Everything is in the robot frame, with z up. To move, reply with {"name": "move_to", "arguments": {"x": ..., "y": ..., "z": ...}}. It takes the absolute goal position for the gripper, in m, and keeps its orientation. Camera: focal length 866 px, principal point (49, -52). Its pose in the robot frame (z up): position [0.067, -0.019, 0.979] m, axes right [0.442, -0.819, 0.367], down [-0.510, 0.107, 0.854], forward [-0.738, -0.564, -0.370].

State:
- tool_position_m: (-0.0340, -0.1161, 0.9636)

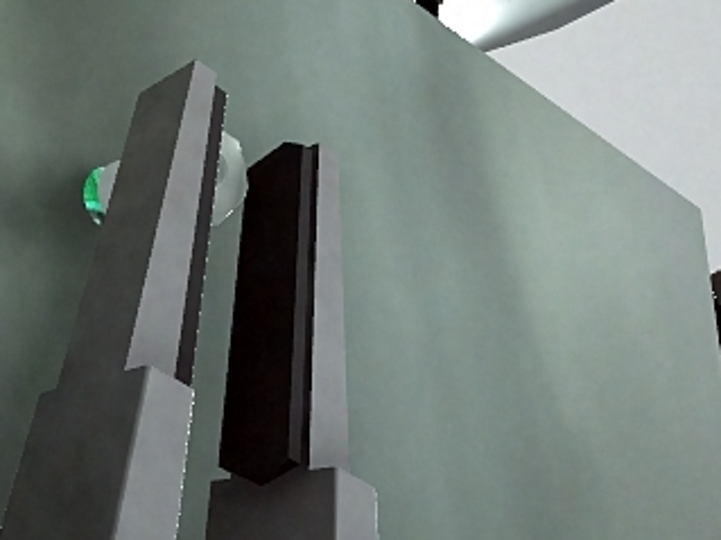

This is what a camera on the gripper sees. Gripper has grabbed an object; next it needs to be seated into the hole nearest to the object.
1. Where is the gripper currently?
(-0.0340, -0.1161, 0.9636)

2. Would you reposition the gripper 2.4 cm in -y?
{"name": "move_to", "arguments": {"x": -0.0340, "y": -0.1401, "z": 0.9636}}

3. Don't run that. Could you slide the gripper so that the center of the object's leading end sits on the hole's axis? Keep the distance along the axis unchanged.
{"name": "move_to", "arguments": {"x": -0.0340, "y": -0.1161, "z": 0.9637}}
